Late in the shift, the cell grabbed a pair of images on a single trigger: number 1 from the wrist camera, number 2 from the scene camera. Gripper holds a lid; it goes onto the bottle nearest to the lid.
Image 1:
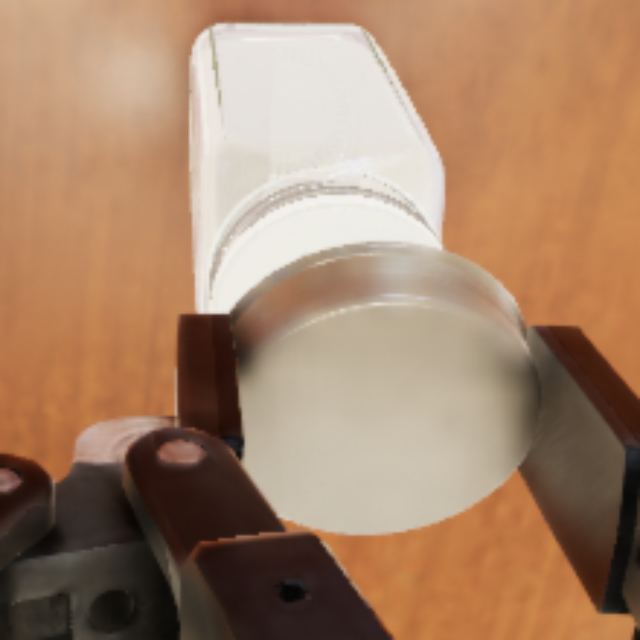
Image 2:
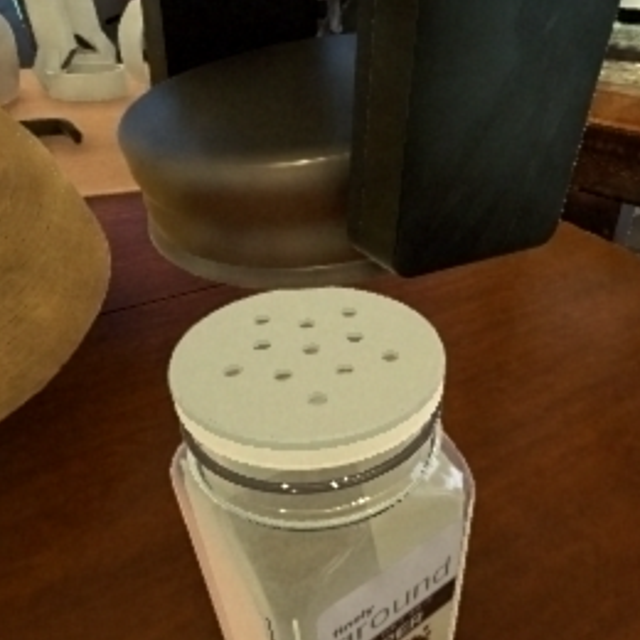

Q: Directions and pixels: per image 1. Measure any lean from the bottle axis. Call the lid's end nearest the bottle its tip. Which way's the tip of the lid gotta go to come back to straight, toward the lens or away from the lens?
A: Away

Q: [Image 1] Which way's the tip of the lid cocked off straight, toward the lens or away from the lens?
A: Toward

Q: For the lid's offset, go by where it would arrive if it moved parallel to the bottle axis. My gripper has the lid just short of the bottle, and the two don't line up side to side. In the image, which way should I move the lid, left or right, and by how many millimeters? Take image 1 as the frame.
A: Left, 2.3 mm

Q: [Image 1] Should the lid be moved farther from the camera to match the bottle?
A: Yes

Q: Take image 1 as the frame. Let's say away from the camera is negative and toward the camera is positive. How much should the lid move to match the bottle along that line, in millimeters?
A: -4.3 mm

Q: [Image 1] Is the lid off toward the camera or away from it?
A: toward
